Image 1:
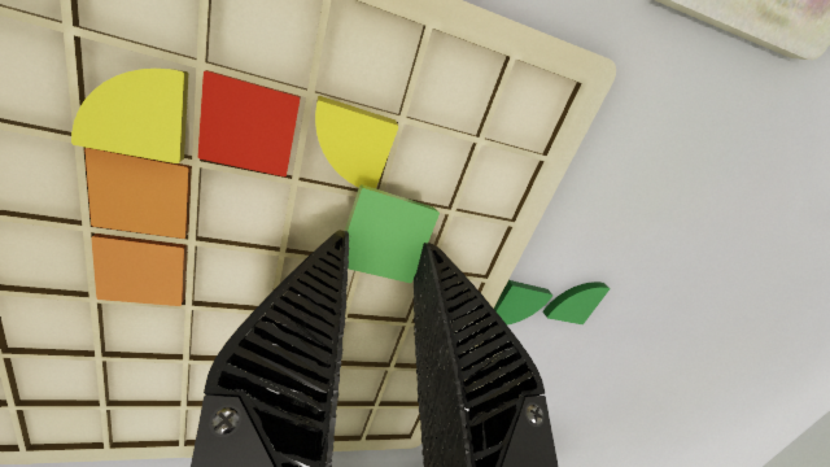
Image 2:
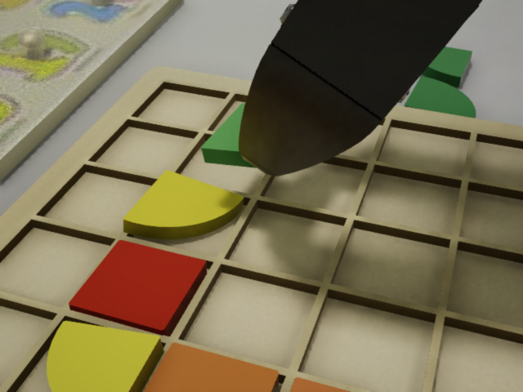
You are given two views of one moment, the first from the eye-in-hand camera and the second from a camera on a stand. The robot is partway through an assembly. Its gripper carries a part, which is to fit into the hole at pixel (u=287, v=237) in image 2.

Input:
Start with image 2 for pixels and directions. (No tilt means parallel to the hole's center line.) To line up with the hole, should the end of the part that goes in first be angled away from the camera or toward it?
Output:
away
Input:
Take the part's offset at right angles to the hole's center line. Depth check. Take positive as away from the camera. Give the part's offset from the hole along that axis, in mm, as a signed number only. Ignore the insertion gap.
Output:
+18.1
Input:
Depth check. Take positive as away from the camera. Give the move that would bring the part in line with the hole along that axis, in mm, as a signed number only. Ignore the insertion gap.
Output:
-18.1
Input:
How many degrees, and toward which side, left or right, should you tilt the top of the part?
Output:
9.7 degrees, right
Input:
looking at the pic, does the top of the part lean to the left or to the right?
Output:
left
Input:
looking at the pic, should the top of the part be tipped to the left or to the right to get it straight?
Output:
right
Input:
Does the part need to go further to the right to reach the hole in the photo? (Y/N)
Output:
Y
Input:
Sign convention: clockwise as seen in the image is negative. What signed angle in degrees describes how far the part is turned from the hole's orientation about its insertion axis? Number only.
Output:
-5.9
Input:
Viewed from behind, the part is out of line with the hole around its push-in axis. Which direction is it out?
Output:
Clockwise
